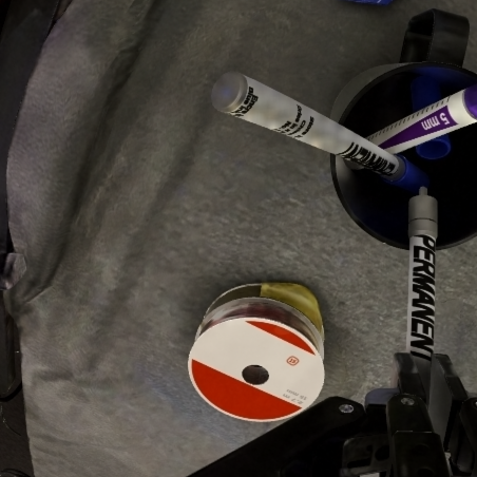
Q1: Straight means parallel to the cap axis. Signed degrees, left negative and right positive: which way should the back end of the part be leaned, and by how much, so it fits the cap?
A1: +5°

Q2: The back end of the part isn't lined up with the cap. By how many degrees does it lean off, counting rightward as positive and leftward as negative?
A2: -5°

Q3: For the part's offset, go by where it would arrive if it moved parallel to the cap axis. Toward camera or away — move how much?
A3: 1.5 mm away from the camera.

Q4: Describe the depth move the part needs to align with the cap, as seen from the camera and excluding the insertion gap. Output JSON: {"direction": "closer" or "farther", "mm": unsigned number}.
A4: {"direction": "farther", "mm": 1.5}

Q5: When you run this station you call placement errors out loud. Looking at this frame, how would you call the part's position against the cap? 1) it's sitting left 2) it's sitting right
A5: 1

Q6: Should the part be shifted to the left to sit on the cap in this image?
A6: No

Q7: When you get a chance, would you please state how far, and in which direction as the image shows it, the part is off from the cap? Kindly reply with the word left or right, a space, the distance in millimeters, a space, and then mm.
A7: left 6.9 mm
